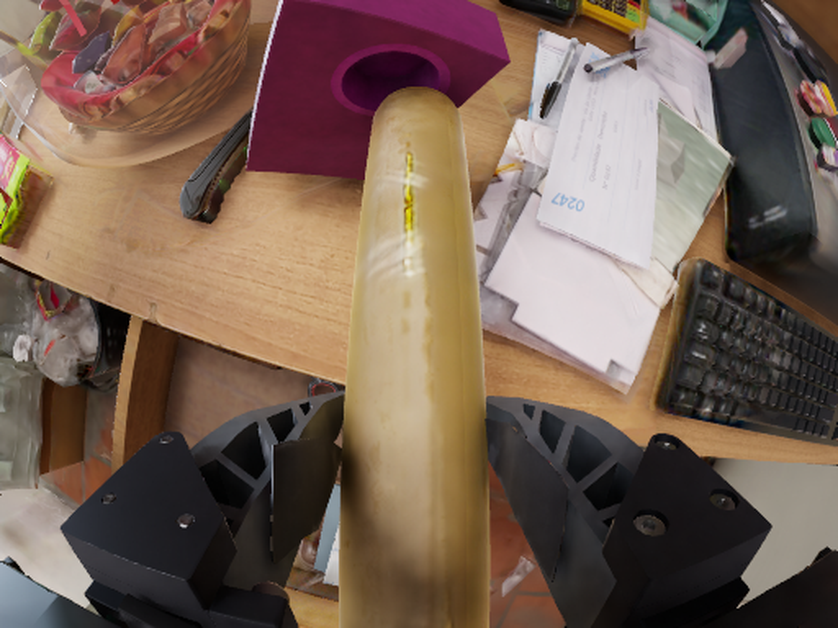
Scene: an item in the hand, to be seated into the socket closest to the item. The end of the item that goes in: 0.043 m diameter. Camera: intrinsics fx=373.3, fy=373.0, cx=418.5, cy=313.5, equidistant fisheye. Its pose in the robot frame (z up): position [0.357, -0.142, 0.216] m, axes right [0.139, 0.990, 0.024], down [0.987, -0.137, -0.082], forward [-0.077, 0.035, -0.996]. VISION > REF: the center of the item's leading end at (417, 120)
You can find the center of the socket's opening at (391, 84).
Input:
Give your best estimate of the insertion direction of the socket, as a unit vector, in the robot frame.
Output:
[-1.00, 0.06, 0.00]
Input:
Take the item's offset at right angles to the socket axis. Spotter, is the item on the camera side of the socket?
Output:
No
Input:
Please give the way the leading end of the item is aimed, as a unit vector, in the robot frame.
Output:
[-0.93, 0.14, -0.32]
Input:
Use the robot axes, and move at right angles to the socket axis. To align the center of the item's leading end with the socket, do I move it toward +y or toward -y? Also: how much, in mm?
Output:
-y, 11.8 mm
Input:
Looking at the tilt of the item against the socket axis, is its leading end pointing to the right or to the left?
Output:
right
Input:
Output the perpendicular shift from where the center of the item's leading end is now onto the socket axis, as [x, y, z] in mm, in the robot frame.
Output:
[-0.7, -11.8, 18.8]
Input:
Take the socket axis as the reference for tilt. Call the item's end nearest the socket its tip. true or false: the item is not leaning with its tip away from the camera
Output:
false
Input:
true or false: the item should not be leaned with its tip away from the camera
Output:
true
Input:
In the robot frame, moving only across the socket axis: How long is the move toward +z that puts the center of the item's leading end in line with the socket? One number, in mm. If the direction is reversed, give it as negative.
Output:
18.8
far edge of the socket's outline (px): (394, 111)
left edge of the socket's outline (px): (342, 90)
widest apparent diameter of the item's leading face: 82 px
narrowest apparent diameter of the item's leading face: 63 px
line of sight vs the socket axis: 50°
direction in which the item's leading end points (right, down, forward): [0.00, -0.92, 0.40]
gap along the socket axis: 9.0 mm
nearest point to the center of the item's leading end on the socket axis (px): (391, 99)
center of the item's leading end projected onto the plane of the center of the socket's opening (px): (416, 106)
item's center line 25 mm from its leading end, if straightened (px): (421, 163)
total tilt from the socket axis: 20°
